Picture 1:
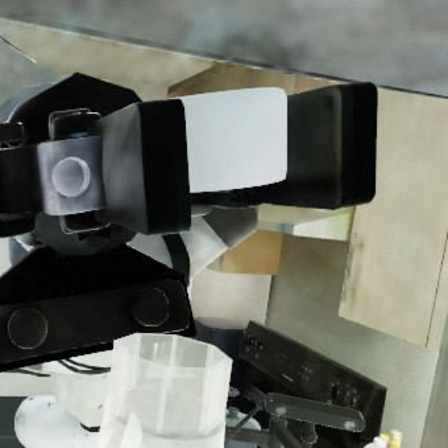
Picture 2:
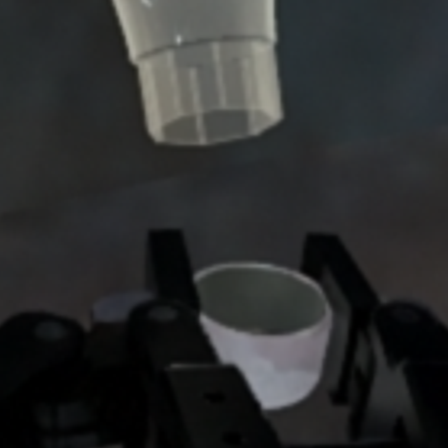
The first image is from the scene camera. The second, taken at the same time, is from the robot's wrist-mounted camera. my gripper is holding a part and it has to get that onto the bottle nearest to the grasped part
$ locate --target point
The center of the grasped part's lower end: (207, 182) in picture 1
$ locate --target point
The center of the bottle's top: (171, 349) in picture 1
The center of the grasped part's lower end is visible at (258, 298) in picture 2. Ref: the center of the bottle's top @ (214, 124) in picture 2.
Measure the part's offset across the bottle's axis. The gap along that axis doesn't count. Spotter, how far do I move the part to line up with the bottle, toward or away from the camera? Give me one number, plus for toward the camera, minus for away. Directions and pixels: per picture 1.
+3.4 mm
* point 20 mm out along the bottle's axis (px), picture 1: (182, 257)
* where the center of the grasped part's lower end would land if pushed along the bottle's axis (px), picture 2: (239, 122)
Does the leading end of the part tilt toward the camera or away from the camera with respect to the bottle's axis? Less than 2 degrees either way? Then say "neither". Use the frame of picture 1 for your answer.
away
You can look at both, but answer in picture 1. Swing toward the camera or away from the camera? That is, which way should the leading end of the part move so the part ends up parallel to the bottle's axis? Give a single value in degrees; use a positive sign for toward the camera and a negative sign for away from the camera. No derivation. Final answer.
7.9
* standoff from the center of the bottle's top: 0.0359 m
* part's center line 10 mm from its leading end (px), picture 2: (252, 340)
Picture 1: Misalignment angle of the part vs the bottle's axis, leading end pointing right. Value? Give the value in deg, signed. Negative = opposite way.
9.0
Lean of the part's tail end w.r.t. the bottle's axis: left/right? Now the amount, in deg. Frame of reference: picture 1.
left, 9.0 degrees
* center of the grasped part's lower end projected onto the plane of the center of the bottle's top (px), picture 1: (187, 347)
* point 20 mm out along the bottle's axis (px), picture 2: (226, 224)
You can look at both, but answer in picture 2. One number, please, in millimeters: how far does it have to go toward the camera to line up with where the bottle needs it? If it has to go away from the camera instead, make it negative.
-1.1 mm
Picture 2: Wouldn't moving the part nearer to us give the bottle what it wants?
No
